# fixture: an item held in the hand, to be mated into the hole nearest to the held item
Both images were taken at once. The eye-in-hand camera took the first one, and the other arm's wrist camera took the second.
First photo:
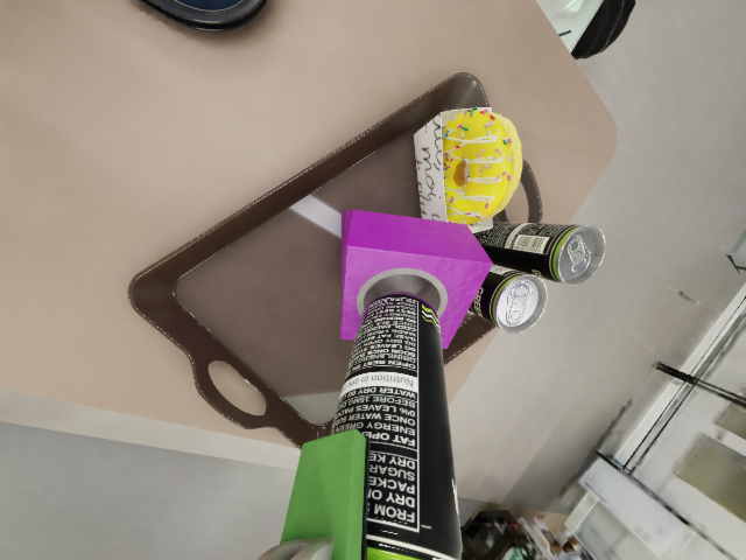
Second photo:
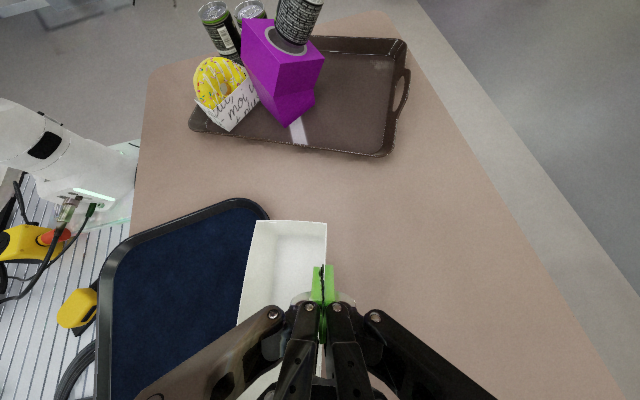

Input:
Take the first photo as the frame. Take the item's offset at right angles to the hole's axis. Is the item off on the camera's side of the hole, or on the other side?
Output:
the other side
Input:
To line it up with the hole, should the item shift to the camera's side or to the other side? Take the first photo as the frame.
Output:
the camera's side
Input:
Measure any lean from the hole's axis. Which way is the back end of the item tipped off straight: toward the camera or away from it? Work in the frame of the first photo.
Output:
The back end is tipped toward the camera.
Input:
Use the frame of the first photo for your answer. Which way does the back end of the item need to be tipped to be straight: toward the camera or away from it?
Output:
The back end needs to be tipped away from the camera.
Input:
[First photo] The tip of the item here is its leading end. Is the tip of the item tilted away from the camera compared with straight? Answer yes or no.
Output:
yes
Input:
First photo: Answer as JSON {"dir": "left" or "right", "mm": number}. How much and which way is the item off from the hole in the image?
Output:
{"dir": "left", "mm": 1.6}
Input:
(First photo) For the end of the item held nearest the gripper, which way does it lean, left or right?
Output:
left
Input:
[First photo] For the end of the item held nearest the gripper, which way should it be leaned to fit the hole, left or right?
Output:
right
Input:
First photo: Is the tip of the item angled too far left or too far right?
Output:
Too far right
